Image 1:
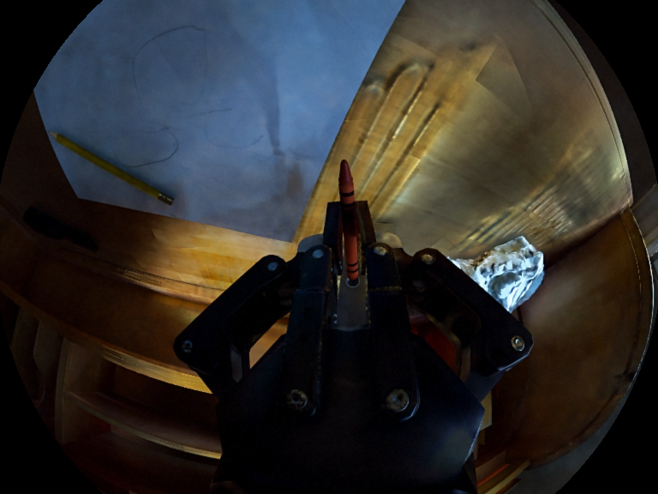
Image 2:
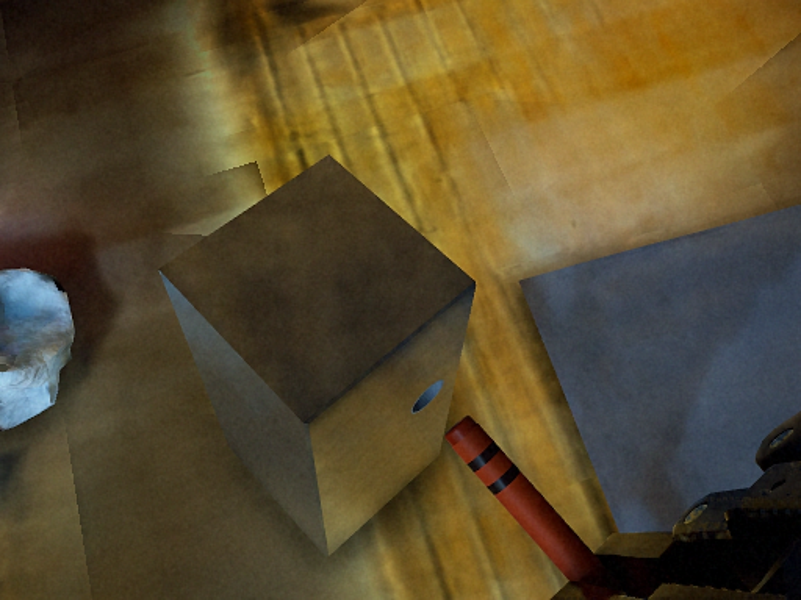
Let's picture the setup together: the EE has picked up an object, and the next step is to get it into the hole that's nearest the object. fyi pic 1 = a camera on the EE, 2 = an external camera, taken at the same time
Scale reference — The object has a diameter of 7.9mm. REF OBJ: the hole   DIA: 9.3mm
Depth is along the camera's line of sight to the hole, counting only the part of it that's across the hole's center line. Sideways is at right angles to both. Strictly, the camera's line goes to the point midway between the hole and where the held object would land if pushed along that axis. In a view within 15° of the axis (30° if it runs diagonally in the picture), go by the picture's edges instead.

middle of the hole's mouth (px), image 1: (353, 281)
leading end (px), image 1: (352, 276)
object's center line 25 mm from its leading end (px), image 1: (351, 250)
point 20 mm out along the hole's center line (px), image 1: (351, 269)
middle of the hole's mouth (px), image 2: (427, 396)
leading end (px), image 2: (455, 424)
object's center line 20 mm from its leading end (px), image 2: (516, 494)
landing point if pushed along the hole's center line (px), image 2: (426, 397)
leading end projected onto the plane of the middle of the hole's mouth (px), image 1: (353, 281)
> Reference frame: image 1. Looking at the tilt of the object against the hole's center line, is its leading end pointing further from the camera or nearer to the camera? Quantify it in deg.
15° nearer
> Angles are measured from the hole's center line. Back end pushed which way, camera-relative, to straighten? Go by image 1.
Toward the camera.
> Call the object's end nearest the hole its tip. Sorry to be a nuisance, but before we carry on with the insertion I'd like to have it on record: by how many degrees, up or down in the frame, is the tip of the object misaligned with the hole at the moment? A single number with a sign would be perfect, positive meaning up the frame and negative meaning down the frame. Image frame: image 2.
+5°
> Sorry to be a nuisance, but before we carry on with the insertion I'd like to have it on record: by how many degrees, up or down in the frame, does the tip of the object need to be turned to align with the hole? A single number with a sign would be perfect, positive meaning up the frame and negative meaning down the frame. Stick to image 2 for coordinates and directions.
-5°
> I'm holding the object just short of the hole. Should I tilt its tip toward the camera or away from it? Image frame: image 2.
Away from the camera.
